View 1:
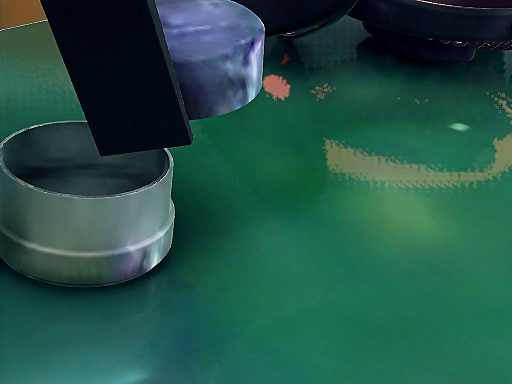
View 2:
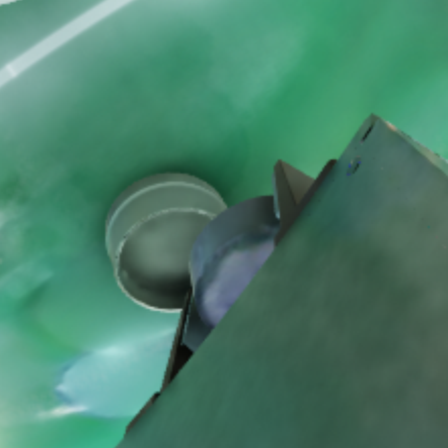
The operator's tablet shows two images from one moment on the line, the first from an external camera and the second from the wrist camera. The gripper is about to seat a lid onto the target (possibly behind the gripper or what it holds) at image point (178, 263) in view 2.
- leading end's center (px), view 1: x=172, y=77
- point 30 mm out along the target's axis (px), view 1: x=89, y=72

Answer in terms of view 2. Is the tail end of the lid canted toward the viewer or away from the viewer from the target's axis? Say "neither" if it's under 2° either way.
neither
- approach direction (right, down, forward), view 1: [-0.13, 0.87, 0.47]
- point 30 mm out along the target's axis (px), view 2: x=193, y=306
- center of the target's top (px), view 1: x=85, y=156
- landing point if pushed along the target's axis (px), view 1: x=167, y=136
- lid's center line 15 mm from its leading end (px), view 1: x=172, y=37
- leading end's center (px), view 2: x=266, y=260

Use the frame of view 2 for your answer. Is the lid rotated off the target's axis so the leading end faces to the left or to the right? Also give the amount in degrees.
7° right

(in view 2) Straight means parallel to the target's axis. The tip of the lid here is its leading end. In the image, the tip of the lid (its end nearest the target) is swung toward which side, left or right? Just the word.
right
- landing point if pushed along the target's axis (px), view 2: x=248, y=232
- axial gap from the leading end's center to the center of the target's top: 2.24 cm

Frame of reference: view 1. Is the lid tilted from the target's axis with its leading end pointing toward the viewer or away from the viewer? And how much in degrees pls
4° away

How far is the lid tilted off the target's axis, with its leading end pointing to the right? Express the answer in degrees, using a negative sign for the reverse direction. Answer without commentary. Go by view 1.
5

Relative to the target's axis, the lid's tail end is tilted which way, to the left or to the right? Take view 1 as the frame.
left

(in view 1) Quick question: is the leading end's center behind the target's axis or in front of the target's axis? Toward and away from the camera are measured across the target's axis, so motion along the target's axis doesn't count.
behind
